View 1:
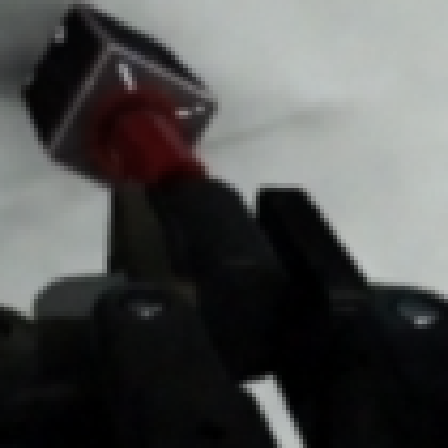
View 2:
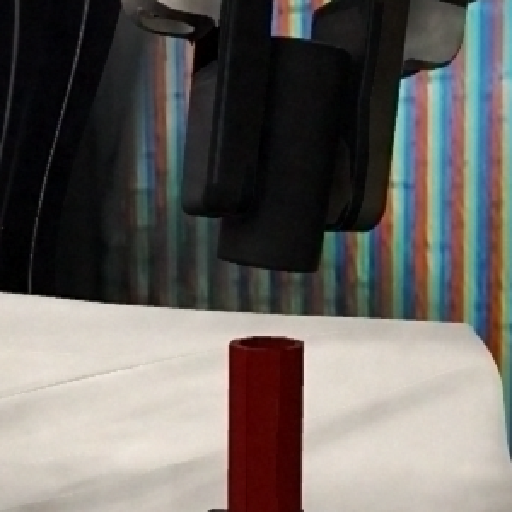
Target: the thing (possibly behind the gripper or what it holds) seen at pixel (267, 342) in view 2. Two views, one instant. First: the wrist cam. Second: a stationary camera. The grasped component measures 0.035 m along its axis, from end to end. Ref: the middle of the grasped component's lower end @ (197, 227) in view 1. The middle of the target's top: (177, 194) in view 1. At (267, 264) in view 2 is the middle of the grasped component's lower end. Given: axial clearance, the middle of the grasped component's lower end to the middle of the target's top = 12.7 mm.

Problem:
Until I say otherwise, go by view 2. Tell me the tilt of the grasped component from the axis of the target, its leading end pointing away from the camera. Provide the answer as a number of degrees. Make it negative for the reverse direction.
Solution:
0

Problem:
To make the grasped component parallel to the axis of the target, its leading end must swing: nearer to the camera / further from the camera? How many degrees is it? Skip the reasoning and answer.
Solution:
0°

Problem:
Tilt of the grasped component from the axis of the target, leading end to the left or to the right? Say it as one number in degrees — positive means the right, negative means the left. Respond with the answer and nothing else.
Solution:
-9

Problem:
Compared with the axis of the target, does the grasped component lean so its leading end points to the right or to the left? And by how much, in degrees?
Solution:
9° left

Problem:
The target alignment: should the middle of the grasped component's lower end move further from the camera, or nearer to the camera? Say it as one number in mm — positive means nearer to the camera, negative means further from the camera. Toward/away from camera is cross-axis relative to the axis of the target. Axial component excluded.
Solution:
0

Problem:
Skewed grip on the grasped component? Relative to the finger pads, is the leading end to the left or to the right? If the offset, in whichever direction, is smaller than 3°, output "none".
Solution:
none

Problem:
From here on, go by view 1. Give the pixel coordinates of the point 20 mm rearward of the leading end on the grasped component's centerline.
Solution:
(218, 278)

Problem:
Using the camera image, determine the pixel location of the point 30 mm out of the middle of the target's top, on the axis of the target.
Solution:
(233, 273)

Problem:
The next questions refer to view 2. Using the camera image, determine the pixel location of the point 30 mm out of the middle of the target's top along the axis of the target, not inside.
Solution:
(266, 156)

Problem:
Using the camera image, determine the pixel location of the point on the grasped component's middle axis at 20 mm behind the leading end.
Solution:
(285, 140)

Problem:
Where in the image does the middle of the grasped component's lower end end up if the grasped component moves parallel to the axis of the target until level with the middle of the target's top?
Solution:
(267, 342)

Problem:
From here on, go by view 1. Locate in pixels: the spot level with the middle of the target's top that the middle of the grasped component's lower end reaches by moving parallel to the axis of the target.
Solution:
(176, 196)

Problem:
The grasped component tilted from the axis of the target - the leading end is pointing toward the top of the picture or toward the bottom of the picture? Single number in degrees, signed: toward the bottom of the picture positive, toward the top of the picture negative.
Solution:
3

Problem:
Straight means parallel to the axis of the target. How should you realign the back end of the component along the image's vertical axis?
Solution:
Tilt it down

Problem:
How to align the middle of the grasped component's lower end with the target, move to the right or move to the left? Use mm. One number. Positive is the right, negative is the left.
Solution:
0
